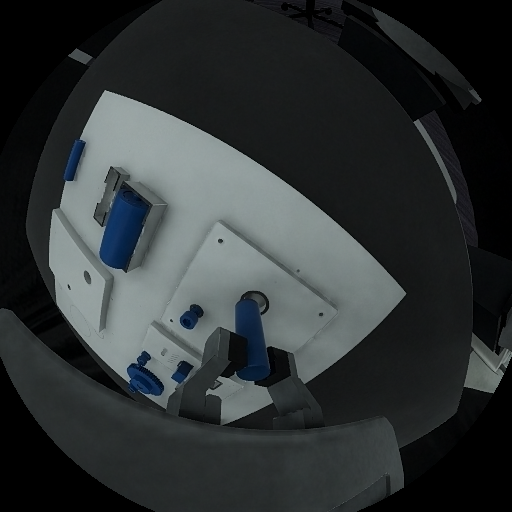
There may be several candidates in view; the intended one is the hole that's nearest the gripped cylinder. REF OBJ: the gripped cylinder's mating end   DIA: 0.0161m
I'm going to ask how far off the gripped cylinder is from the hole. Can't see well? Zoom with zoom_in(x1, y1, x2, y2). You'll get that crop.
zoom_in(150, 200, 300, 350)
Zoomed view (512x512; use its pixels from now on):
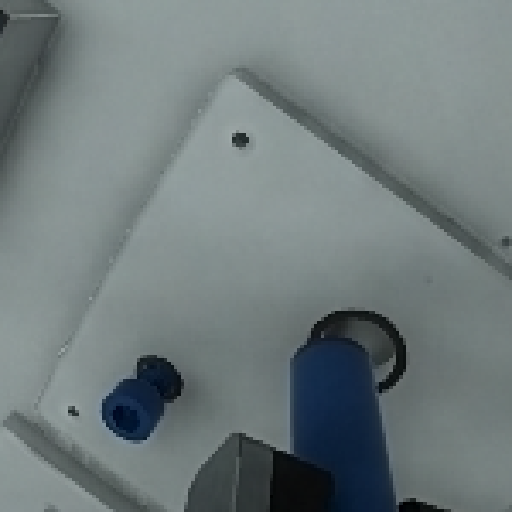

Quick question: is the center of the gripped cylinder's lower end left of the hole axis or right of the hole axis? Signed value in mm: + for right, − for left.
-4.0

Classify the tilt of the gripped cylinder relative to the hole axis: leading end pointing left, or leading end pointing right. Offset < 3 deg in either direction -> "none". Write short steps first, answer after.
Leading end at [331, 366]
30 mm back along its center line: [341, 488]
If it were straight, that would be at [296, 463]
The difference has a component of 50.5 px right
At about 6.47 px/mm, that's 50.5 / 6.47 = 7.8 mm
Its tail end leans asin(7.8 / 30) = 15° that way, so its leading end points left
=> left

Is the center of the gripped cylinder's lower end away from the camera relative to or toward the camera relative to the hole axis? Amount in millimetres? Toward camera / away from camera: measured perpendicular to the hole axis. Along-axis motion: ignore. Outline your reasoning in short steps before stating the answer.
Leading end at [331, 366], hole at [356, 354]
Gap along the axis ≈ 14.1 mm
Pushed straight in, it lands at [343, 333]
Its miss has a component of 16.0 px toward the camera
Scale that way ≈ 4.03 px/mm
Offset = 16.0 / 4.03 = 4.0 mm
=> toward, 4.0 mm

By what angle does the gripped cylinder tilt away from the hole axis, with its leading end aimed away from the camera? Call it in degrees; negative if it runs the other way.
-6

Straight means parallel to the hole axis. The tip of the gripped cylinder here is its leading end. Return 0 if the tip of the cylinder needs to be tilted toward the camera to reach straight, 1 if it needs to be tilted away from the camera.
1

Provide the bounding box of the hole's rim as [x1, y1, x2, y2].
[317, 318, 396, 387]

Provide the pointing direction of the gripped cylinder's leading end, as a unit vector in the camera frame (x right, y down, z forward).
[-0.09, -0.43, 0.90]
